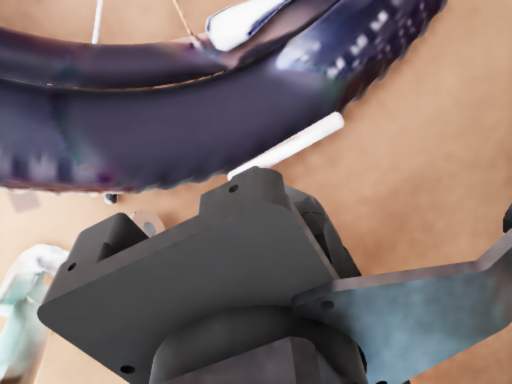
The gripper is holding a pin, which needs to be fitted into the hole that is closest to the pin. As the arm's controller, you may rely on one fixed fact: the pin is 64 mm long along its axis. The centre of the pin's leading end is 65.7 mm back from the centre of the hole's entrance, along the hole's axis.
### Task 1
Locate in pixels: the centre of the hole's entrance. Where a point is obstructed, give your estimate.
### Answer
(149,229)
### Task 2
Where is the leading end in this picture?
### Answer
(231,179)
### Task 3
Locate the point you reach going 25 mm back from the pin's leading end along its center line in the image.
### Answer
(269,158)
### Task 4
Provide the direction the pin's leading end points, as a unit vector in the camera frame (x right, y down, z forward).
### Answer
[-0.78, 0.40, 0.48]
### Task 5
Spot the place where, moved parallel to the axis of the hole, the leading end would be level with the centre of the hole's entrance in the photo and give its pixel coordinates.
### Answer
(146,230)
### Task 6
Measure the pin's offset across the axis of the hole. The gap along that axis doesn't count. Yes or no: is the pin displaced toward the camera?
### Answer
Yes
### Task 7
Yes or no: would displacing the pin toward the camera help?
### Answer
No
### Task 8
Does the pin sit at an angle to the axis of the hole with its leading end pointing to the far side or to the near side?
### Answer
far side
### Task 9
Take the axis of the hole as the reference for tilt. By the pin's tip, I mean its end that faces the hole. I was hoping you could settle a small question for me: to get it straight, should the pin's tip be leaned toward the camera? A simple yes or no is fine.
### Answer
Yes
